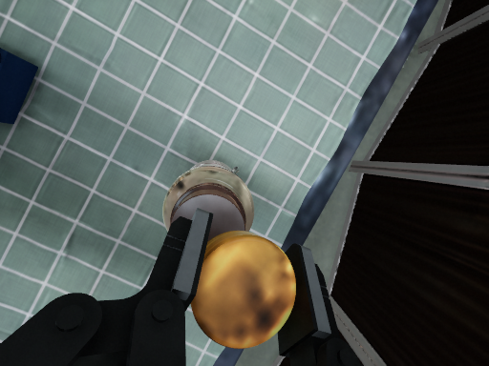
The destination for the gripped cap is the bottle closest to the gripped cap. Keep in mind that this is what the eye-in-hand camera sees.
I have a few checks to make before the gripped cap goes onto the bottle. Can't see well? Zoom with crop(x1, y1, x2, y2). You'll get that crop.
crop(100, 126, 340, 366)
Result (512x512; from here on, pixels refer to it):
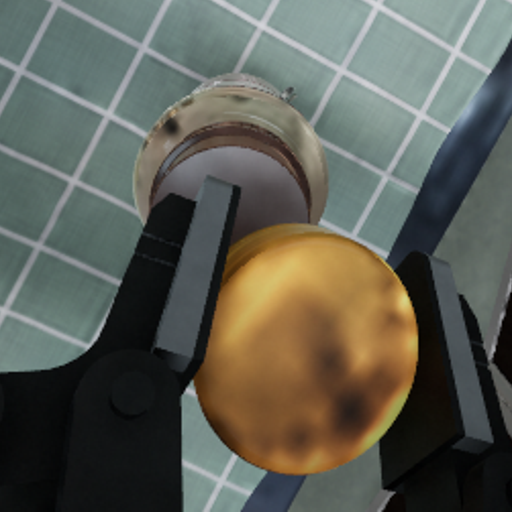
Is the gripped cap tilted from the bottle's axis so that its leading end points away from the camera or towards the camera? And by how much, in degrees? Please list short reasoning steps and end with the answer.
Leading end at (290, 326)
10 mm back along its center line: (304, 341)
If it were straight, that would be at (295, 354)
The difference has a component of 10.4 px towards the camera
At about 5.37 px/mm, that's 10.4 / 5.37 = 1.9 mm
Its tail end leans asin(1.9 / 10) = 11° that way, so its leading end points away from the camera
=> 11° away
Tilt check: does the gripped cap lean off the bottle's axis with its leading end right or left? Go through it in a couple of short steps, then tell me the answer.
Leading end at (290, 326)
10 mm back along its center line: (304, 341)
If it were straight, that would be at (295, 354)
The difference has a component of 9.6 px right
At about 5.7 px/mm, that's 9.6 / 5.7 = 1.7 mm
Its tail end leans asin(1.7 / 10) = 10° that way, so its leading end points left
=> left
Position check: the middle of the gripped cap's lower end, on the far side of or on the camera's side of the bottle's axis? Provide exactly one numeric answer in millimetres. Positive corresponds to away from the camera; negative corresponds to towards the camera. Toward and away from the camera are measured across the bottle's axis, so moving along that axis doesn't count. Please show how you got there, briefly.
Leading end at (290, 326), bottle at (230, 224)
Gap along the axis ≈ 13.5 mm
Pushed straight on, it lands at (285, 296)
Its miss has a component of 75.9 px away from the camera
Scale that way ≈ 4.46 px/mm
Offset = 75.9 / 4.46 = 17.0 mm
=> 17.0
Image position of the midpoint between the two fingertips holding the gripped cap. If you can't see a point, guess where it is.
(310, 267)
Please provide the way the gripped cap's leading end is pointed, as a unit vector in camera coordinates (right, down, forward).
[-0.27, 0.09, 0.96]
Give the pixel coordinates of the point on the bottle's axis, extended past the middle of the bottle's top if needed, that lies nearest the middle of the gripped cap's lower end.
(227, 246)
